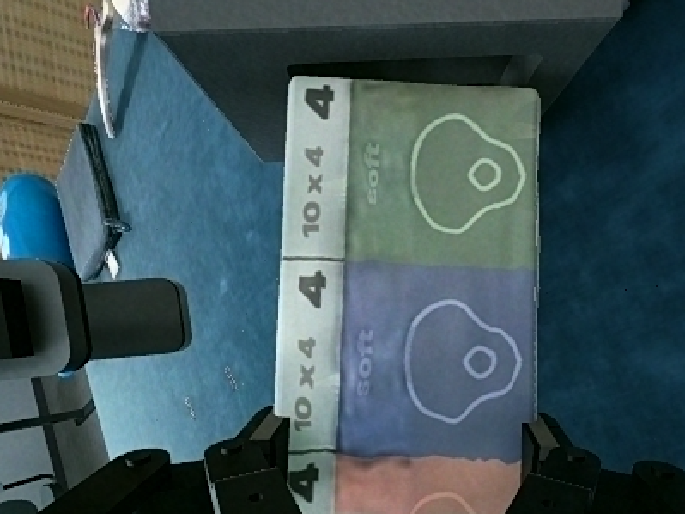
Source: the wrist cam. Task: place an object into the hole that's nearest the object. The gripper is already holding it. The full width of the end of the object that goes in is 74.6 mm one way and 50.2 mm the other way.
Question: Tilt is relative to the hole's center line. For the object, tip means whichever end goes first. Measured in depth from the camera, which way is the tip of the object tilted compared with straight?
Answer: Away from the camera
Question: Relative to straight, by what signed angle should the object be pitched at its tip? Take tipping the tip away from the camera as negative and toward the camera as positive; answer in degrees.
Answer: +8.6°
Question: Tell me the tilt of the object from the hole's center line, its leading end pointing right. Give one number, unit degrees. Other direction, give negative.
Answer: 6.0
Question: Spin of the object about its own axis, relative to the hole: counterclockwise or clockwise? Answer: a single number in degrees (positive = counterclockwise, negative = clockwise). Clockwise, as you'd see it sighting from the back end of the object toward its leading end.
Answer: 2.9
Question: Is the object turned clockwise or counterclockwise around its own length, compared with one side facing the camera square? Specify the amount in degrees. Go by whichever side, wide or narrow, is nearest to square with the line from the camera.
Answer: counterclockwise, 0.4°
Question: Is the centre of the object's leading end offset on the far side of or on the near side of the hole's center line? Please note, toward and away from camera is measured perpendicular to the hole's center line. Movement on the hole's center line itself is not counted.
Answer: near side
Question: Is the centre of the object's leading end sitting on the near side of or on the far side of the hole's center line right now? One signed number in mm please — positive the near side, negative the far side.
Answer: 4.9
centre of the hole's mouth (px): (412, 99)
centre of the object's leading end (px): (414, 122)
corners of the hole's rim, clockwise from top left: (284, 63), (545, 53), (501, 124), (312, 133)
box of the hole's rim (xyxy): [284, 53, 545, 133]
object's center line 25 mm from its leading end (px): (411, 194)
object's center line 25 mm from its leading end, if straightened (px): (419, 197)
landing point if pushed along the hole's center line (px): (412, 92)
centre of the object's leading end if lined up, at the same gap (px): (414, 128)
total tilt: 10.5°
